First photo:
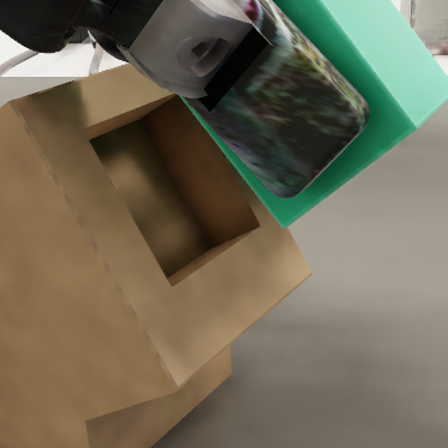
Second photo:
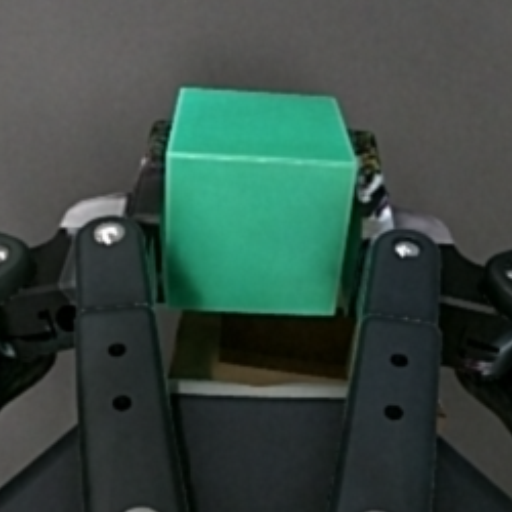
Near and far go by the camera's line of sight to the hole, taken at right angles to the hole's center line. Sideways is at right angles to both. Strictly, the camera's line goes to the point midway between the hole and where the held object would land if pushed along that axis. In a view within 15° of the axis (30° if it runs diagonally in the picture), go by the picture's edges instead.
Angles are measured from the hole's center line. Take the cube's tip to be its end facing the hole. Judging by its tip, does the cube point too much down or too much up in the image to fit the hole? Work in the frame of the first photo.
down
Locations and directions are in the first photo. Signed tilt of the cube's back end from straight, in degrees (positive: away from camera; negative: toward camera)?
+7°
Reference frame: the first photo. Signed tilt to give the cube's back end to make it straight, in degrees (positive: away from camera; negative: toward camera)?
-7°
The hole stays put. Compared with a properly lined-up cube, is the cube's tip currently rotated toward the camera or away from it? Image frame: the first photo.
The tip is rotated 7° toward the camera.
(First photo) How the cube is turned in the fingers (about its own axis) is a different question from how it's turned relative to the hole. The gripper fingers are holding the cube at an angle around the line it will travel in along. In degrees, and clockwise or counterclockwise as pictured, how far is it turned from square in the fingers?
2 degrees, counterclockwise
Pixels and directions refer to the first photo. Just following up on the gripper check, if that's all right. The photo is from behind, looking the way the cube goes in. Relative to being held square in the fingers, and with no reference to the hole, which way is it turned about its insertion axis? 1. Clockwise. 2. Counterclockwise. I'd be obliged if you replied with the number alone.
2
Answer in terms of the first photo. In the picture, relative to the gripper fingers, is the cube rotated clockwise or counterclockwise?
It's rotated counterclockwise.
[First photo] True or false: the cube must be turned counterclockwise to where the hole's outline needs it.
False
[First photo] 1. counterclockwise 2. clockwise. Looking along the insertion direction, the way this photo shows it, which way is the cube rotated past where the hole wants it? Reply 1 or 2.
1
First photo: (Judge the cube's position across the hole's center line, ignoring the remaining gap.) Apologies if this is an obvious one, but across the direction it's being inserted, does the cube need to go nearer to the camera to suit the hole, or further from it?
nearer
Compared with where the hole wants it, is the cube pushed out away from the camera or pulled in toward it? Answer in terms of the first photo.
Pushed out
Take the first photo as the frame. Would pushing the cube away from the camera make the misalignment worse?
Yes
